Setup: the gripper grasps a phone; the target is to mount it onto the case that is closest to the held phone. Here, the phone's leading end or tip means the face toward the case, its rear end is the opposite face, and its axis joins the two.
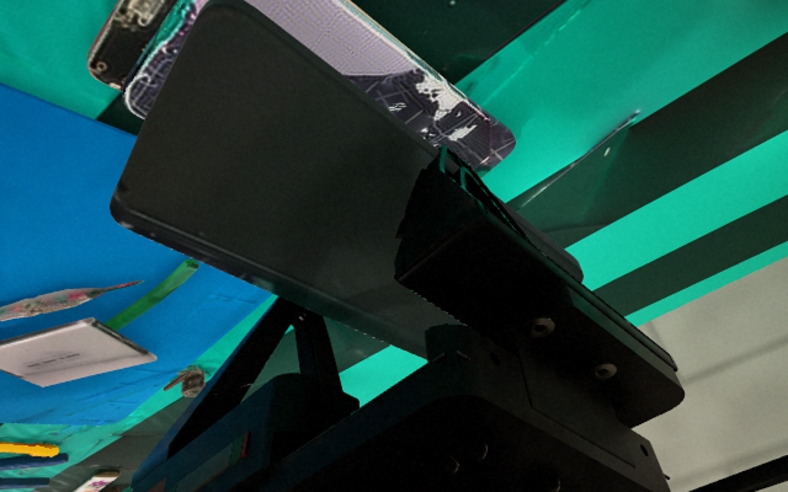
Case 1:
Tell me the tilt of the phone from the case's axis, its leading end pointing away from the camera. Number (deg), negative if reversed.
11

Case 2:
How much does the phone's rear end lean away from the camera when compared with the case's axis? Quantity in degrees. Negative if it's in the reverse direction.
-11

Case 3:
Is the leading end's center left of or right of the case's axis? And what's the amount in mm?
Left, 2 mm

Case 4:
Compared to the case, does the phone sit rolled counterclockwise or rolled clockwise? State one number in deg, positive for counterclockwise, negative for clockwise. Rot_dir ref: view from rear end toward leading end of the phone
1

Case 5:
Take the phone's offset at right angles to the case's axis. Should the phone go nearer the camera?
No

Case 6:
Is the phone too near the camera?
Yes

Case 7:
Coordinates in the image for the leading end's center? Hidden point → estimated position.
(375, 234)

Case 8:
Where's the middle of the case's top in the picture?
(354, 129)

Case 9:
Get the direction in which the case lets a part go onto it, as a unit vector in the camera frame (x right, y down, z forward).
[-0.23, -0.81, 0.54]

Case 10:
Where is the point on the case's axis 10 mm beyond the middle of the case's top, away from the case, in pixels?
(359, 147)

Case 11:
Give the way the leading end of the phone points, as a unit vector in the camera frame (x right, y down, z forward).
[-0.09, -0.72, 0.68]

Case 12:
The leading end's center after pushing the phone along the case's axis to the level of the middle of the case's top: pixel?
(343, 114)

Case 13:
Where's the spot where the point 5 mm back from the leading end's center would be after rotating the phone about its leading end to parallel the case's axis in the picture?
(378, 246)
